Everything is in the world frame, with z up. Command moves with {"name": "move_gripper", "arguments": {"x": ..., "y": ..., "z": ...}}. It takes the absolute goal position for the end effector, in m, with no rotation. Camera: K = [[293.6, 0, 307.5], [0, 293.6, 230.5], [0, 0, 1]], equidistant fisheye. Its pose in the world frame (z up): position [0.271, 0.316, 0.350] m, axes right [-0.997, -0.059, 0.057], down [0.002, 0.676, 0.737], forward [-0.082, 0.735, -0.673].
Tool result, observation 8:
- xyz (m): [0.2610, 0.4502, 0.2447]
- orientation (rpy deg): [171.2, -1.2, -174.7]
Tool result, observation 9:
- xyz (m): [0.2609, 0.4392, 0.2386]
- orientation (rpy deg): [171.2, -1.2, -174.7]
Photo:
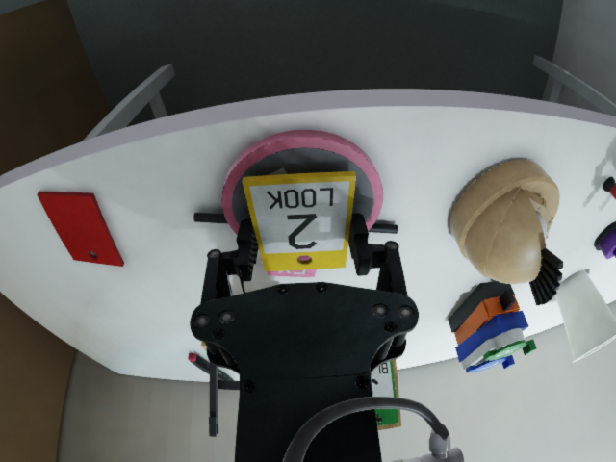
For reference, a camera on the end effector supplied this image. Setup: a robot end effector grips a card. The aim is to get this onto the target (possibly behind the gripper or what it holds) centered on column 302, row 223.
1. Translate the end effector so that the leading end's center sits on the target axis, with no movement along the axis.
{"name": "move_gripper", "arguments": {"x": 0.2603, "y": 0.4452, "z": 0.2386}}

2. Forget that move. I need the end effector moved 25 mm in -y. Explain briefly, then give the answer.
Now at [0.2609, 0.4392, 0.2386]
Move by [0.0000, -0.0250, 0.0000]
x: 0.2609 + 0.0000 = 0.2609
y: 0.4392 - 0.0250 = 0.4142
z: 0.2386 + 0.0000 = 0.2386
Answer: {"name": "move_gripper", "arguments": {"x": 0.2609, "y": 0.4142, "z": 0.2386}}
